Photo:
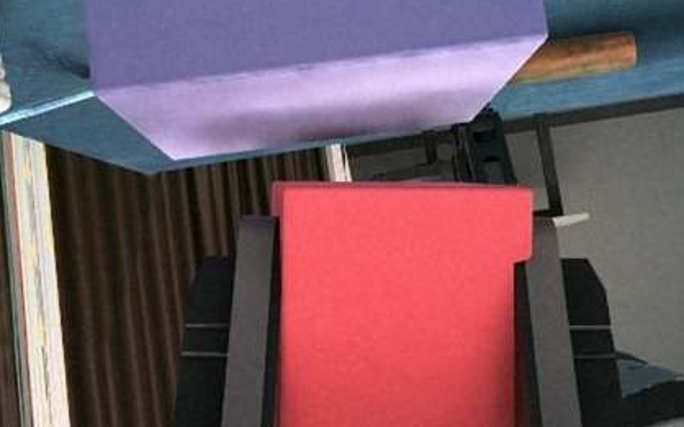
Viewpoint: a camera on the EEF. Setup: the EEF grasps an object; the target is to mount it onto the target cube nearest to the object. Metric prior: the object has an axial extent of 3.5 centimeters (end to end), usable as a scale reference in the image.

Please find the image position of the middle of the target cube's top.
[324, 111]

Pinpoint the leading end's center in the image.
[388, 183]

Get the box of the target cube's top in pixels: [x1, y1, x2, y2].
[88, 38, 553, 161]

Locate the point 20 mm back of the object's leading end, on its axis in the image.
[387, 310]

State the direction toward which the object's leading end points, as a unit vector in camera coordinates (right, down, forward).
[0.01, -1.00, 0.00]

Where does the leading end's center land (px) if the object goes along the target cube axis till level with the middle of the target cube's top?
[380, 128]

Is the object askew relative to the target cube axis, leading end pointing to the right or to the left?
right

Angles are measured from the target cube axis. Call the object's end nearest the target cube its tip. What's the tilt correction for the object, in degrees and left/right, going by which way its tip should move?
9° left

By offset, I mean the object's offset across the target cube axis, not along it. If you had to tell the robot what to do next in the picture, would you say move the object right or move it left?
I'd say move it left.

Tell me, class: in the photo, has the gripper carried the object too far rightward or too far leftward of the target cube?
It has carried it too far rightward.

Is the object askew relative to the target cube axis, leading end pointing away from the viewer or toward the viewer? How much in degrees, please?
7 degrees toward

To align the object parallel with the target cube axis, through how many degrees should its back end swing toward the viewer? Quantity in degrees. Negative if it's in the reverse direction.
7

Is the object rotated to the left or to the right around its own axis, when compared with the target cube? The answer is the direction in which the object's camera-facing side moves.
right

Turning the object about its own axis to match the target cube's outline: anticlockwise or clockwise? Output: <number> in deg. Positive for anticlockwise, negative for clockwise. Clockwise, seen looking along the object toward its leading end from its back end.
5

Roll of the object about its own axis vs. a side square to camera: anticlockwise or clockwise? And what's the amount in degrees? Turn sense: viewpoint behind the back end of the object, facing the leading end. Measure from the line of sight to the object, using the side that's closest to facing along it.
10 degrees clockwise

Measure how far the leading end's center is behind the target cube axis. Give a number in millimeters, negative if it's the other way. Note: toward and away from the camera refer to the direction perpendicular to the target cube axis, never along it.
20

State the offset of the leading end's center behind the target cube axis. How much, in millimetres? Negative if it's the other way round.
20

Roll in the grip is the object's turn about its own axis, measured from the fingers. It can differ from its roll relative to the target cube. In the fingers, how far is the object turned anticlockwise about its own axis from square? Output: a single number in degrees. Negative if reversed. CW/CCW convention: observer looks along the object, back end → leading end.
-8

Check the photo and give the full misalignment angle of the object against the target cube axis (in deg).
11
